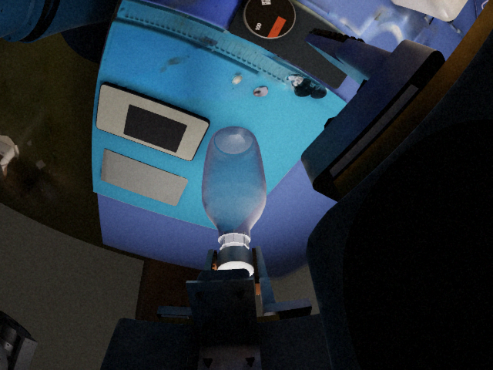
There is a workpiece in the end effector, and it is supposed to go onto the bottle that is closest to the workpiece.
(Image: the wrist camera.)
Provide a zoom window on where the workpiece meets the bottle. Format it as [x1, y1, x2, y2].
[200, 200, 300, 300]
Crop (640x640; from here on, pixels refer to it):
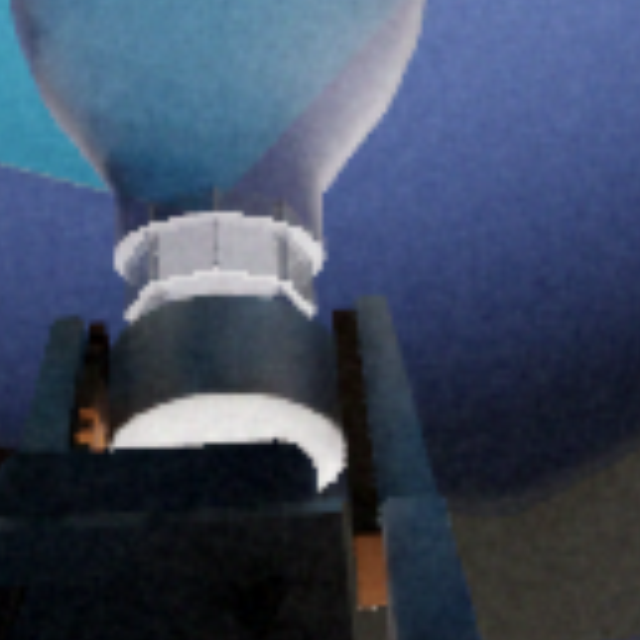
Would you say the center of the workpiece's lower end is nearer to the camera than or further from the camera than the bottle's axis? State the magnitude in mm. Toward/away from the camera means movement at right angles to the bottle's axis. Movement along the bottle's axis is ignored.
3.4 mm further
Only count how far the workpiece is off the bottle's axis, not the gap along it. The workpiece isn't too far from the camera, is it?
Yes, it is.
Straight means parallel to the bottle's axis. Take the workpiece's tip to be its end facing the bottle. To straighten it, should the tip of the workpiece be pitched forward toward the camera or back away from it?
The tip should be pitched forward toward the camera.
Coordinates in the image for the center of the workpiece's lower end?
[224, 359]
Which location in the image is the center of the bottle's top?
[220, 314]
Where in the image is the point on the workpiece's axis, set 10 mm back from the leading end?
[226, 421]
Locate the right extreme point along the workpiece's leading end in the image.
[340, 357]
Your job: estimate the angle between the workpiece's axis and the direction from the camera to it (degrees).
53
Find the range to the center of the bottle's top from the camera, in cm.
18.1 cm
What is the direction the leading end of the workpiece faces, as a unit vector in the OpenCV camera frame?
[-0.05, -0.56, 0.82]
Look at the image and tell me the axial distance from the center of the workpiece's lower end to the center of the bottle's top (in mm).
5.0
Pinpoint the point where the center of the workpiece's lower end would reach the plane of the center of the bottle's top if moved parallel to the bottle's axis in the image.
[224, 326]
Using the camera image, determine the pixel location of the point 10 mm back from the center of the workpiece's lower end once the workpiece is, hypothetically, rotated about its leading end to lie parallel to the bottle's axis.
[226, 429]
